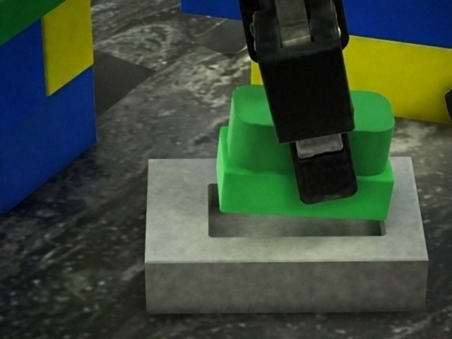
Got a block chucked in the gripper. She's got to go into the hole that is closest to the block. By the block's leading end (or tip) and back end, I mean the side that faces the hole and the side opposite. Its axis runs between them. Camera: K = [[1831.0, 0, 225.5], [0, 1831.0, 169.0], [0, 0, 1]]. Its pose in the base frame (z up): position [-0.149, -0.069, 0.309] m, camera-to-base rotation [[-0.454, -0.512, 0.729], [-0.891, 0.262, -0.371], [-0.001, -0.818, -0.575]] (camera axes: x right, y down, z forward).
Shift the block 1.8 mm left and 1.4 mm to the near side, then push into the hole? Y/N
No. Tilt the block's back end 6 deg left, pivoting on its leading end. Turn it 2 deg clockwise, as seen from its back end. Then make that move, and guide it straight in.
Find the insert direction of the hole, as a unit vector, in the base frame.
[0.00, 0.00, -1.00]
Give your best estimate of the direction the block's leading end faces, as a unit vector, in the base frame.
[0.03, 0.10, -0.99]
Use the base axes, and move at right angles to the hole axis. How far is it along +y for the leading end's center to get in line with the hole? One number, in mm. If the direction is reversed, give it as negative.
2.2
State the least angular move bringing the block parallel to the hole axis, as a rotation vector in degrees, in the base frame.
[-6, 2, 0]
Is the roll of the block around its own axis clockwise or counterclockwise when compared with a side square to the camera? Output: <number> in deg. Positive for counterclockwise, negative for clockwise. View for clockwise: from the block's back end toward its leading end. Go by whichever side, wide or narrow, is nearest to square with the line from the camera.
10
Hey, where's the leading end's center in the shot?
(300, 192)
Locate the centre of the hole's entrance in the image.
(295, 209)
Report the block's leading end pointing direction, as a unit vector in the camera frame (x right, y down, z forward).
[-0.10, 0.82, 0.56]
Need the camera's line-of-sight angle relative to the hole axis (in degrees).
54 deg
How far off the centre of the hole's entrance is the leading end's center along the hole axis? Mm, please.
6.9 mm
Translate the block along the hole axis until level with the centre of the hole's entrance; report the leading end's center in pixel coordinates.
(300, 207)
